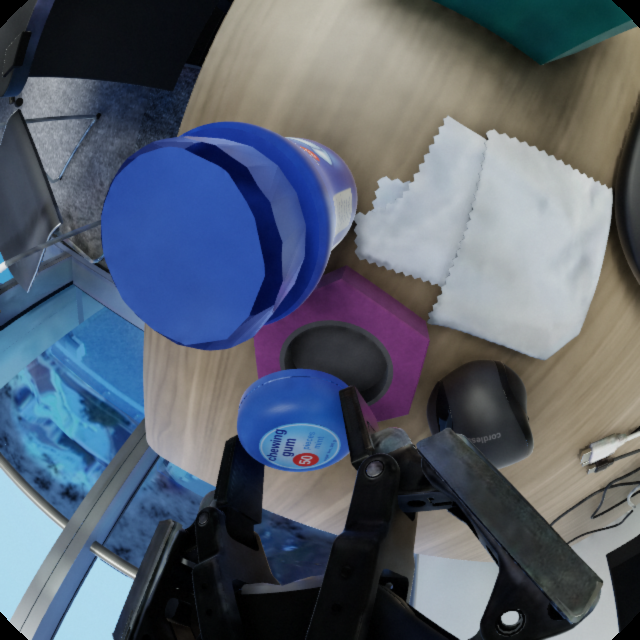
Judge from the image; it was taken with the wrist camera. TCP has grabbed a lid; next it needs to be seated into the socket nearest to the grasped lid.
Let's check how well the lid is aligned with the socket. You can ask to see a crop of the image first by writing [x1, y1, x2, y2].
[160, 260, 440, 540]
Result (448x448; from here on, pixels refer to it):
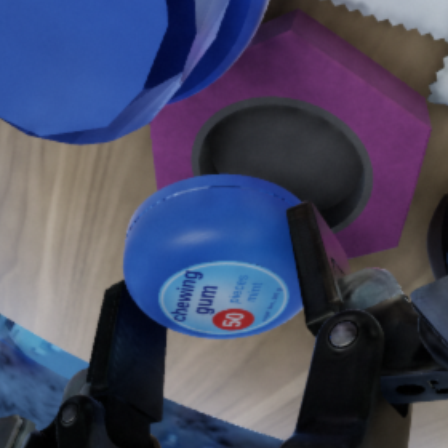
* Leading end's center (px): (221, 243)
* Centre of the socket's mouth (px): (279, 177)
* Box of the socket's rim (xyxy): [198, 104, 364, 237]
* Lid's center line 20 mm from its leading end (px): (224, 299)
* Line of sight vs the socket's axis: 39.8 degrees
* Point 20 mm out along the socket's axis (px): (269, 217)
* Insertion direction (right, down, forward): [0.20, -0.48, 0.85]
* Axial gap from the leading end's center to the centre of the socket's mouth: 34.5 mm
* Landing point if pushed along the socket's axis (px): (247, 171)

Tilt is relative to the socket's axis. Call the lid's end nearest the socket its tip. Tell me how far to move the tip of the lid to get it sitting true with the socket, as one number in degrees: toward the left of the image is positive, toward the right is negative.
-15.7°

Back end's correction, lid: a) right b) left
b
